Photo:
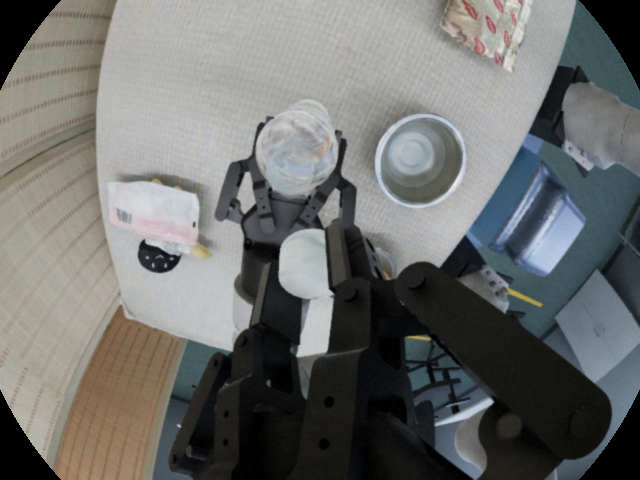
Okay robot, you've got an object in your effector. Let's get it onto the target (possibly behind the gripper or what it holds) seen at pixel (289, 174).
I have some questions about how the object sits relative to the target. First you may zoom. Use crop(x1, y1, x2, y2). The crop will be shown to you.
crop(230, 120, 410, 300)
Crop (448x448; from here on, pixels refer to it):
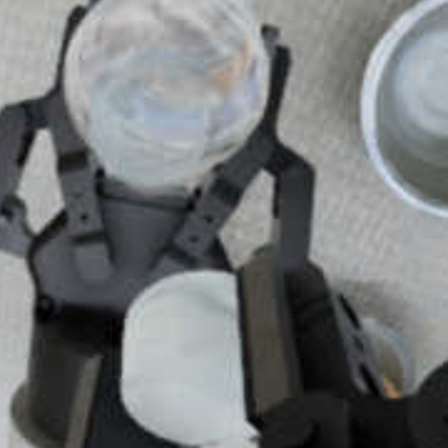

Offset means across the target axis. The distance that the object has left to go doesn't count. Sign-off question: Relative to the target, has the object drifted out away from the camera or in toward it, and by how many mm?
Out away from the camera, 26.3 mm

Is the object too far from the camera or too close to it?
Too far from the camera, by 26.3 mm.

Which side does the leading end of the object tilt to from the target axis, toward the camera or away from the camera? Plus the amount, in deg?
Toward, 4.2°

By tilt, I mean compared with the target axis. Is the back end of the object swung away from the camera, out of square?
Yes
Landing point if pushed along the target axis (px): [207, 249]
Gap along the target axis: 3.10 cm
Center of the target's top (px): [148, 134]
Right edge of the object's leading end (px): [283, 339]
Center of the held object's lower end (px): [204, 334]
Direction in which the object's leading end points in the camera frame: [-0.05, -0.65, 0.76]

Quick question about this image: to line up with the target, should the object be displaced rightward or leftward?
It should be displaced leftward.

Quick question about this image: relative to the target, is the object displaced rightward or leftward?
It's displaced rightward.
